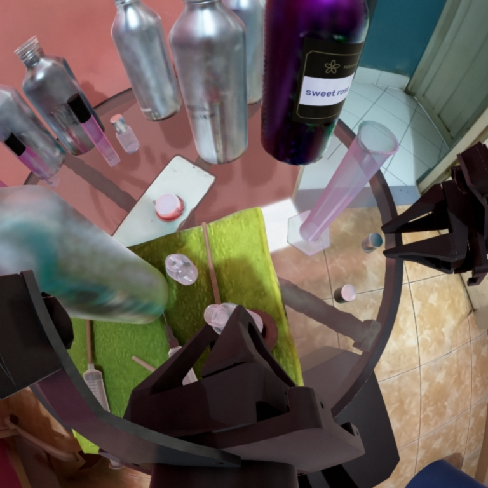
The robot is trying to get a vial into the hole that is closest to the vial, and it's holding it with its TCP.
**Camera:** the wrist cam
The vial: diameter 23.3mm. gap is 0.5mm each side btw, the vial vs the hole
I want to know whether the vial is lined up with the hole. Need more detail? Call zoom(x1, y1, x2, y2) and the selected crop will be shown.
zoom(170, 270, 310, 410)
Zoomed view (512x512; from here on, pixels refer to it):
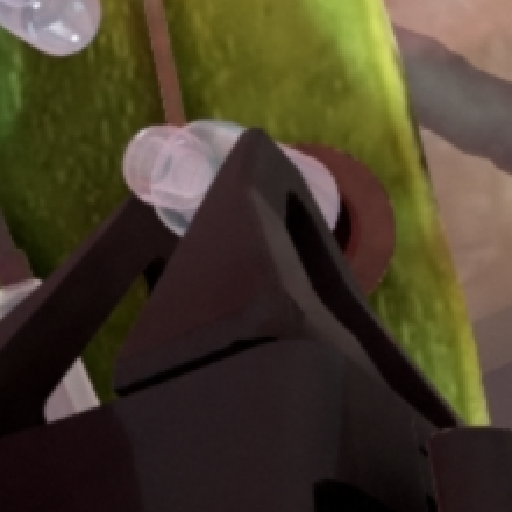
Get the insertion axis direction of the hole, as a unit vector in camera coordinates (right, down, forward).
[0.02, 0.33, 0.94]
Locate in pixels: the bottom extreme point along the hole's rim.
[305, 286]
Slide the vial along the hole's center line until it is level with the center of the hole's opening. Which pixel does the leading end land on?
[293, 207]
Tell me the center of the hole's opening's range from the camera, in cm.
19.7 cm
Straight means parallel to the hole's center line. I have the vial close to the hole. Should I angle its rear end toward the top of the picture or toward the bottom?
Bottom
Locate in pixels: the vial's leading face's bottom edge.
[290, 259]
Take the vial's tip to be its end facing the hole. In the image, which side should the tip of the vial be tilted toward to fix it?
Left
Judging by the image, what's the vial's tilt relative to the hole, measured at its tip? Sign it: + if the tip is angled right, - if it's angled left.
27°
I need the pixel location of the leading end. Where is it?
[293, 208]
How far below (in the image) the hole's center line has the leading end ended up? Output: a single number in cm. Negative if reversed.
-0.6
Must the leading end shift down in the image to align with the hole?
Yes
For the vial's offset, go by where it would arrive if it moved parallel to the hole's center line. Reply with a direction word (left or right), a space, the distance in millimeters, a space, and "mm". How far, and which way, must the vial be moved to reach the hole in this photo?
right 3 mm
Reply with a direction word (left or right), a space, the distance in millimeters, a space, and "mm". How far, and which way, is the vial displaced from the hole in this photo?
left 3 mm
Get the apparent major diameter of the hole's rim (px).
111 px
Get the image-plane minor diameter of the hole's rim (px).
107 px
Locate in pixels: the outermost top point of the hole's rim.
[304, 178]
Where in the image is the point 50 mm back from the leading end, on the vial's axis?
[158, 163]
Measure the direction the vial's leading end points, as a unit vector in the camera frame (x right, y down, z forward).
[0.48, 0.43, 0.76]
